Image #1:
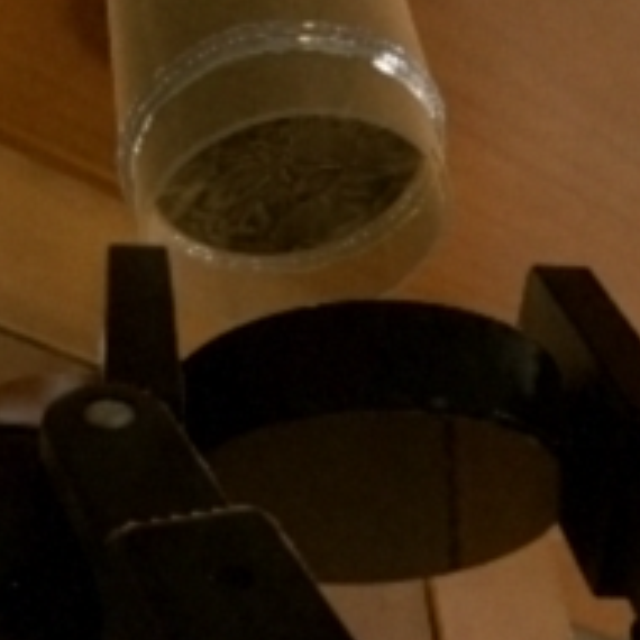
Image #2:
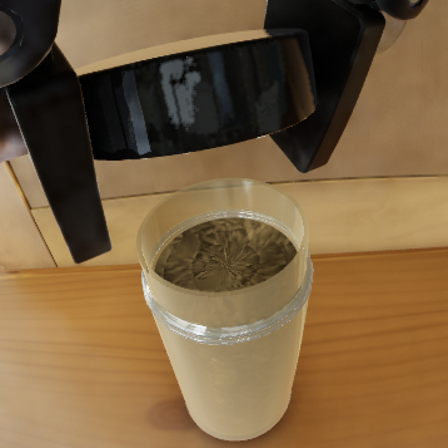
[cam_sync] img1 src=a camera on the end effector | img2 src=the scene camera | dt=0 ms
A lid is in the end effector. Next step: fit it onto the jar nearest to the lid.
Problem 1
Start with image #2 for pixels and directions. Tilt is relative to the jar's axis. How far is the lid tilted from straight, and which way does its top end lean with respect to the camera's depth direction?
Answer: 10 degrees, top end away from the camera

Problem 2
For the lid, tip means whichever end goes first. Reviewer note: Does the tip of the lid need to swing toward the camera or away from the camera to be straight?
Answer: The tip needs to swing 10° away from the camera.

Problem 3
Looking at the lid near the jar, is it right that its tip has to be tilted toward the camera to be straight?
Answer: No

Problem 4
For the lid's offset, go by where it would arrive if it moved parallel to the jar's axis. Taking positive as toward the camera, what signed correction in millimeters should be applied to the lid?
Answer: -2.1 mm

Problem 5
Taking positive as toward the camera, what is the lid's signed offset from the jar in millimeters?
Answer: +2.1 mm

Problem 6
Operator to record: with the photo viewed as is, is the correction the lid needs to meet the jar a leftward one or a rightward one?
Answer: Rightward

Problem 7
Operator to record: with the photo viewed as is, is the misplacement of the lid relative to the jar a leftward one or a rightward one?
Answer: Leftward
